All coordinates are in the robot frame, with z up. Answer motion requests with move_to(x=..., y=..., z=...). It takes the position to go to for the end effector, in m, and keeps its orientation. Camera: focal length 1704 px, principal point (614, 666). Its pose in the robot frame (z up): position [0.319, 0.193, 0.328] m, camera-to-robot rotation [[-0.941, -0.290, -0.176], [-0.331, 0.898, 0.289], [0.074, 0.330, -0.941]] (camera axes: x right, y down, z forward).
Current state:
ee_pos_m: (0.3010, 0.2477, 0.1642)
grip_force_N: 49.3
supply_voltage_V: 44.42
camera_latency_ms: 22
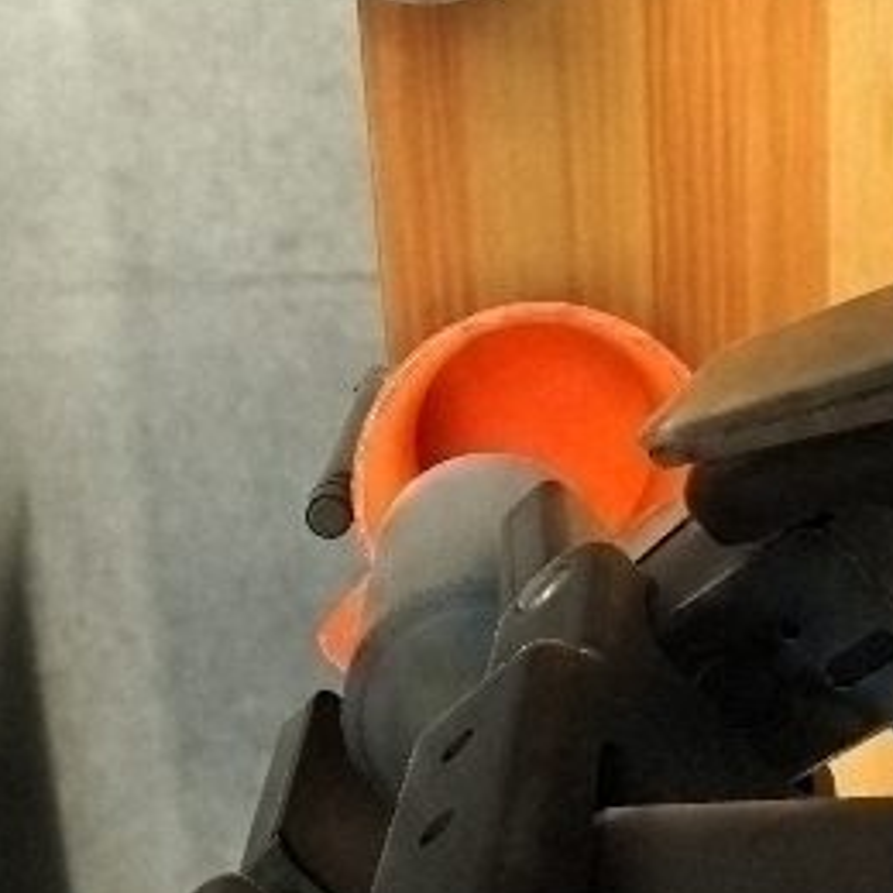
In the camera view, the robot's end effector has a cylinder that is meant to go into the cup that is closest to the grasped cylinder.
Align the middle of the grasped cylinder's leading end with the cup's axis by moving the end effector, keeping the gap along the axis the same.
move_to(x=0.2918, y=0.2487, z=0.1642)

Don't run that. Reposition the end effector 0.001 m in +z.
move_to(x=0.3010, y=0.2477, z=0.1652)

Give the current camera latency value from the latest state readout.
22 ms
